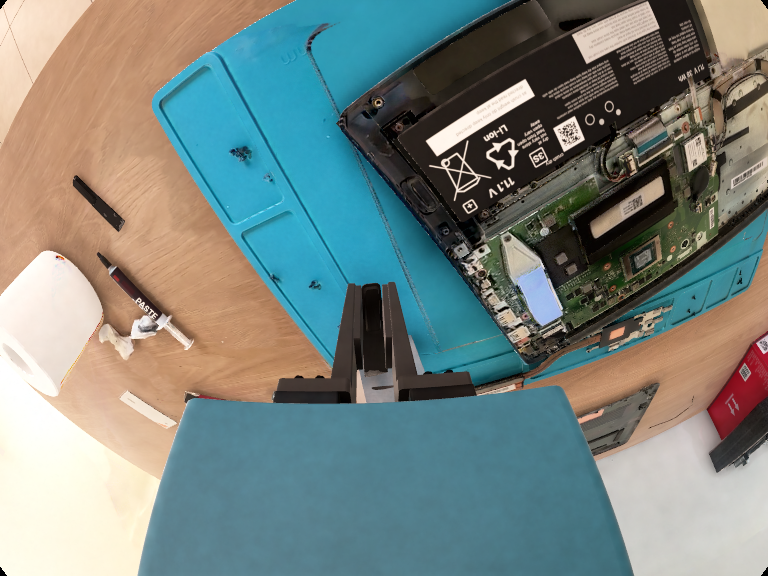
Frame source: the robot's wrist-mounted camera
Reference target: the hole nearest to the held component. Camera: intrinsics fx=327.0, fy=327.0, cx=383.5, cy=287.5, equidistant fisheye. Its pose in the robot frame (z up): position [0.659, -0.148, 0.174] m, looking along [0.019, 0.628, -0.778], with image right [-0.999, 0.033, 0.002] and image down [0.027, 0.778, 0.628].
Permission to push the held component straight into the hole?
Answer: No. Swing the held component's tail end 13° to the right and 17° toward the viewer, pivoting on its leading end. Shift the held component 6 mm to the right and 2 mm away from the viewer. Then push it straight in.

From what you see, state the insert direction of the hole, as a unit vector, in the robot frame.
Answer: [0.18, 0.98, 0.00]

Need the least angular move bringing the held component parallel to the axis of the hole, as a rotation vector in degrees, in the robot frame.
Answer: [-18, 3, -10]

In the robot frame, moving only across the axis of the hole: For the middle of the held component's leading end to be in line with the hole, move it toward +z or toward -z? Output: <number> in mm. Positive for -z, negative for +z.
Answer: 1

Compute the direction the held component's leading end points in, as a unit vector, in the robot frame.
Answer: [0.00, 0.95, 0.32]
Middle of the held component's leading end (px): [376, 375]
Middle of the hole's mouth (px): [383, 387]
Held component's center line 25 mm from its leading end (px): [374, 341]
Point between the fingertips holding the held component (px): [372, 300]
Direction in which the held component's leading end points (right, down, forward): [0.03, 0.94, 0.35]
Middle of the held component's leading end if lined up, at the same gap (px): [386, 375]
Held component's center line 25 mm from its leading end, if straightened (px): [381, 350]
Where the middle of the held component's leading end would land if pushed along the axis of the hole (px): [373, 387]
